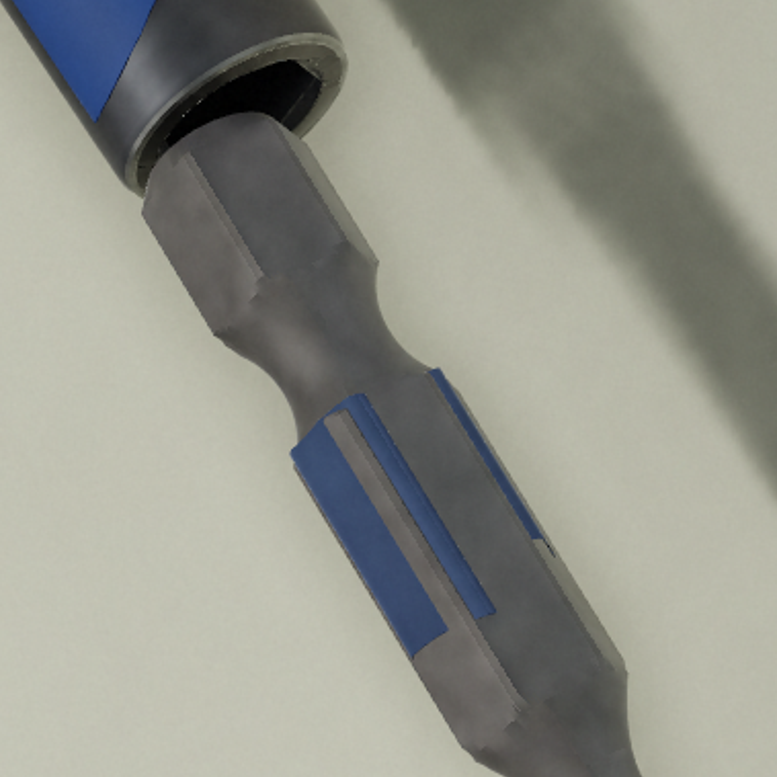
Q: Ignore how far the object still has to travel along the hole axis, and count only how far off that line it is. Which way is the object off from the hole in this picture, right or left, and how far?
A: Left, 2 mm
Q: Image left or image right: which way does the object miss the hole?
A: Image left
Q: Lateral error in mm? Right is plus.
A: -2 mm
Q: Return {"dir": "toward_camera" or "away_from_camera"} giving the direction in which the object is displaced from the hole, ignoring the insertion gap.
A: {"dir": "toward_camera"}
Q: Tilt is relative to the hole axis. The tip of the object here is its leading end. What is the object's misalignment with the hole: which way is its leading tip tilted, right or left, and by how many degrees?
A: Right, 3 degrees
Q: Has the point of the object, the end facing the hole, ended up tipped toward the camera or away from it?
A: Away from it
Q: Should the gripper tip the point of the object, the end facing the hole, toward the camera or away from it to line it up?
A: Toward the camera
